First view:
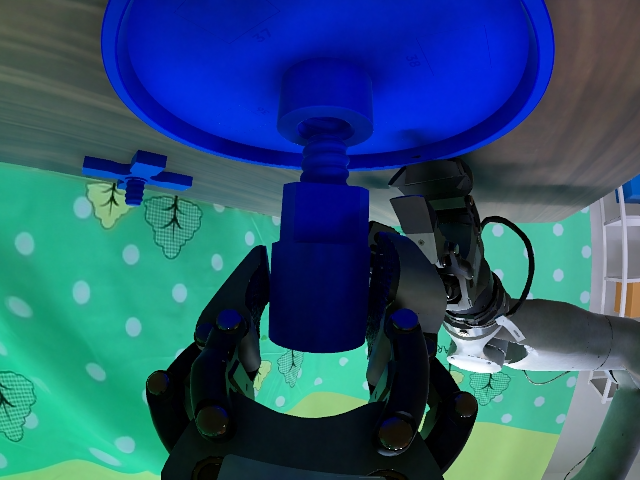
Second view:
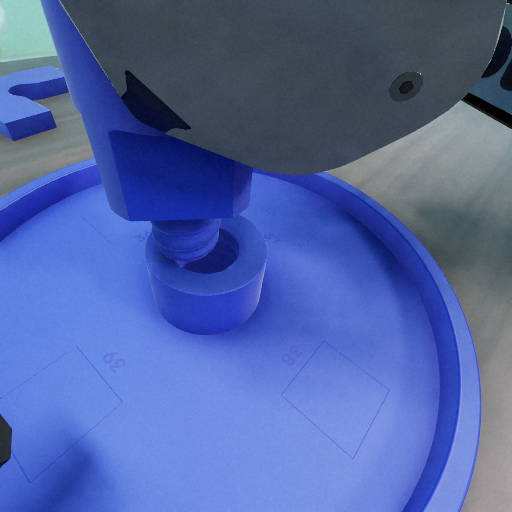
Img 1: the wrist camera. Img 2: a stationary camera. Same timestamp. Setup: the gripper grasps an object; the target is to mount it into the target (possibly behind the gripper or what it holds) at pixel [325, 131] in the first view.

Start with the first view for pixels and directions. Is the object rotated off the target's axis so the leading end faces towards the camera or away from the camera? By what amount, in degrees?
0 degrees

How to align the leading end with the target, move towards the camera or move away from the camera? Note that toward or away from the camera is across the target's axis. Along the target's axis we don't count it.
towards

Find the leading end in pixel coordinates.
(326, 140)

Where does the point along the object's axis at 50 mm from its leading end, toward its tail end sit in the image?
(321, 247)

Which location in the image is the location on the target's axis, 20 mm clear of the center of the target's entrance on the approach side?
(324, 172)

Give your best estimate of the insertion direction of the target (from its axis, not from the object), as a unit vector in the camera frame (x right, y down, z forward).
[0.03, -1.00, 0.07]

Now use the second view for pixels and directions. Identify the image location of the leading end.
(187, 245)

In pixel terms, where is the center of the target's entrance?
(206, 245)

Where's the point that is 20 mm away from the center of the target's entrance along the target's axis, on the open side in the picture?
(206, 200)

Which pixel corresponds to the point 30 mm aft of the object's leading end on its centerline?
(179, 168)

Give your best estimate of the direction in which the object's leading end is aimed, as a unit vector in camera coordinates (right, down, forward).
[-0.09, 0.69, 0.72]

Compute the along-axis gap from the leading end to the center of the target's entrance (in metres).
0.0017 m

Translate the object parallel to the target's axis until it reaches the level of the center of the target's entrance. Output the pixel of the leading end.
(187, 249)

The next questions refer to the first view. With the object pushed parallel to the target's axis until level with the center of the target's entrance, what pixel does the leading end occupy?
(326, 137)

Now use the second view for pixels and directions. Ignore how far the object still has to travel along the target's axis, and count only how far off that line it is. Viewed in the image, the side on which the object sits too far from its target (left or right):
Left

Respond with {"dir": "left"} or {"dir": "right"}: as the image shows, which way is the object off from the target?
{"dir": "left"}
